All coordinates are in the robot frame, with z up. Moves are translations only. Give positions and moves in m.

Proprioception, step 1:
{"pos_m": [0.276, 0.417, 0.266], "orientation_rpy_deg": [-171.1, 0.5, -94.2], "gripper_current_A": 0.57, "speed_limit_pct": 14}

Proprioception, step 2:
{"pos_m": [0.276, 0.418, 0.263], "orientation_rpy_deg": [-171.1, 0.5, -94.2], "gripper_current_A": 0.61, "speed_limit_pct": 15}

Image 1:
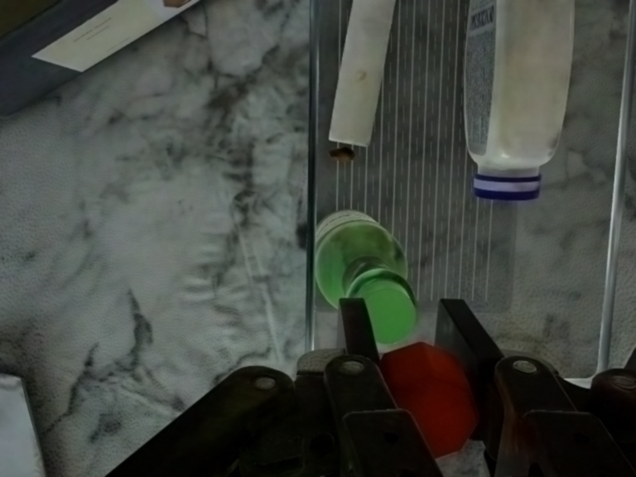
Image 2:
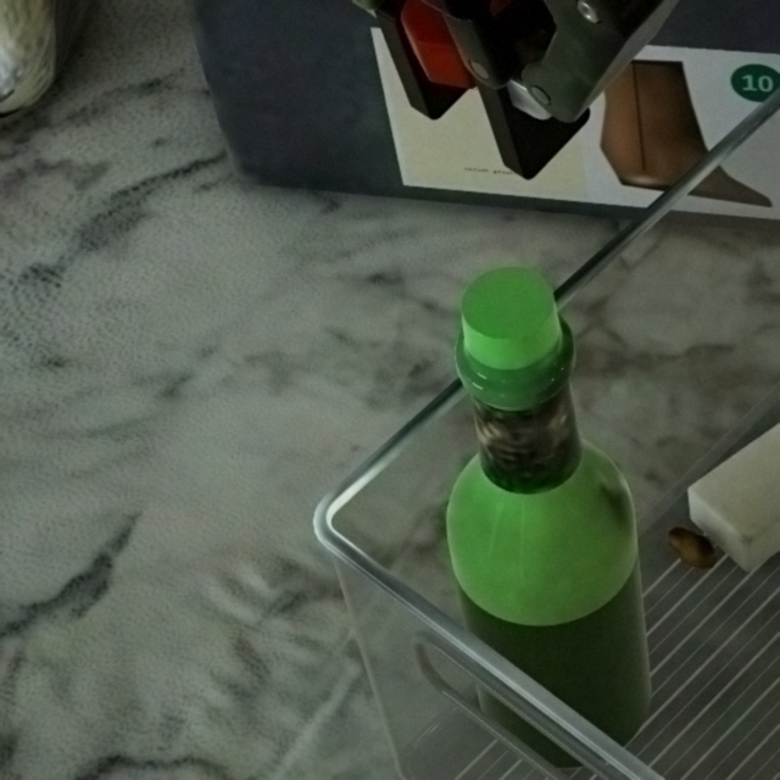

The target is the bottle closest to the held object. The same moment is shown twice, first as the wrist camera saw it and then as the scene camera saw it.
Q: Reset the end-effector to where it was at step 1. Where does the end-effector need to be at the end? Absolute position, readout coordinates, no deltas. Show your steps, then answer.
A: Now at [0.276, 0.418, 0.263]
Move by [0.000, -0.001, 0.003]
x: 0.276 + 0.000 = 0.276
y: 0.418 - 0.001 = 0.417
z: 0.263 + 0.003 = 0.266
=> [0.276, 0.417, 0.266]
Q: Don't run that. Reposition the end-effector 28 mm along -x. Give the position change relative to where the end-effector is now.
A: [-0.028, 0.000, 0.000]
